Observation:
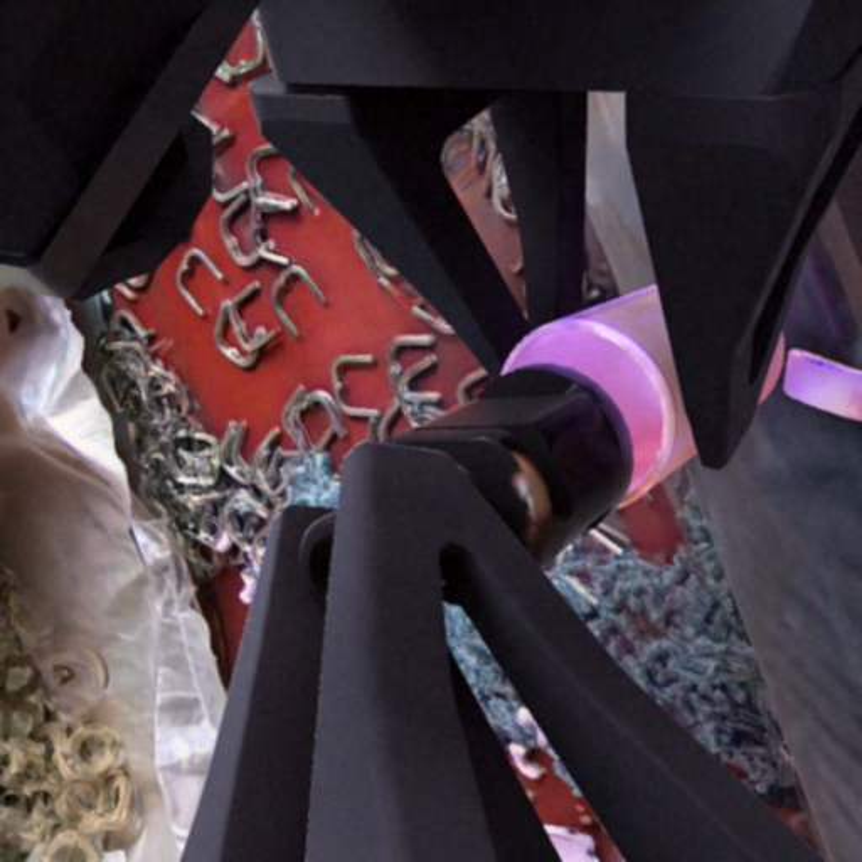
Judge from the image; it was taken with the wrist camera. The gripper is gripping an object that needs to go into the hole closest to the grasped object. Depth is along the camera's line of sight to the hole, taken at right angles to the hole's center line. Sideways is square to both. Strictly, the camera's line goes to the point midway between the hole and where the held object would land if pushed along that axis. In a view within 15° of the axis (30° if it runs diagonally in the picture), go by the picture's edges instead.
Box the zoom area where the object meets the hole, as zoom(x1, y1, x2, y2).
zoom(400, 310, 720, 630)
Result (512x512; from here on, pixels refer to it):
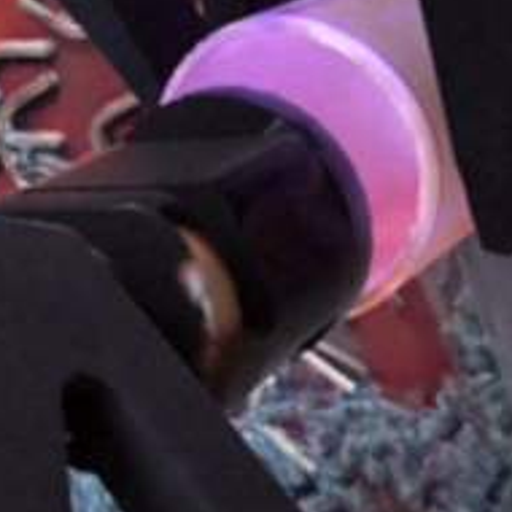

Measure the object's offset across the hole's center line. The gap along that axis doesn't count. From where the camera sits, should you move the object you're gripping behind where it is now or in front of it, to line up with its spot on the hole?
In front

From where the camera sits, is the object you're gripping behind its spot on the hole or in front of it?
Behind

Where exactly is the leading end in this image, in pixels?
(245, 219)

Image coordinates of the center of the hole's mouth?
(283, 173)

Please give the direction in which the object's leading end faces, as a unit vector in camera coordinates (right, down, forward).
[0.56, -0.27, 0.79]

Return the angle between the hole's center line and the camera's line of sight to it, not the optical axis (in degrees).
31.1°

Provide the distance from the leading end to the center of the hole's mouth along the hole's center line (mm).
4 mm

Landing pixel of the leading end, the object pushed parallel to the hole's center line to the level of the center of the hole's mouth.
(263, 209)

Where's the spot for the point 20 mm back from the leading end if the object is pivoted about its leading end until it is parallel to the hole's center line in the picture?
(137, 280)
